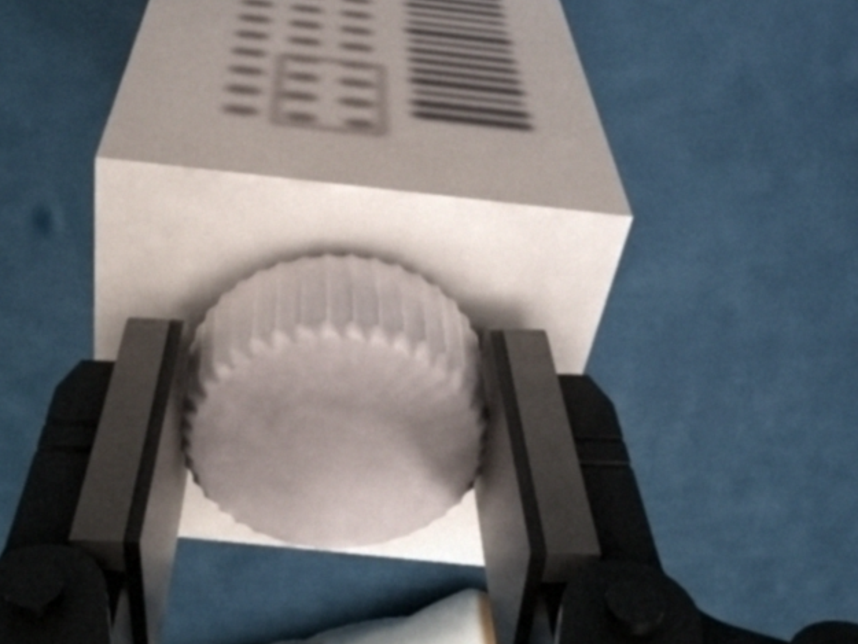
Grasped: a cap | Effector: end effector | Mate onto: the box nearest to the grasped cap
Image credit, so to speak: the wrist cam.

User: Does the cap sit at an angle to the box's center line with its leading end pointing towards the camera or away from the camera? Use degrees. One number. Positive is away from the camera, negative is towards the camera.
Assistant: 0

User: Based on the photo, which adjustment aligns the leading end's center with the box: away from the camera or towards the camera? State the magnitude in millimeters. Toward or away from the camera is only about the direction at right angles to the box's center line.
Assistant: away, 5.1 mm
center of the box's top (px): (334, 389)
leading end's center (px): (335, 372)
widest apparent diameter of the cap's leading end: 295 px
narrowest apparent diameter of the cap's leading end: 224 px
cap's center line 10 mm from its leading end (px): (335, 427)
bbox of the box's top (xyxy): [91, 155, 634, 570]
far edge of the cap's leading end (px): (332, 477)
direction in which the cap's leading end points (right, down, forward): [0.01, -0.58, 0.81]
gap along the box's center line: 2.6 mm
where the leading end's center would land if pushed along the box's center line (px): (335, 358)
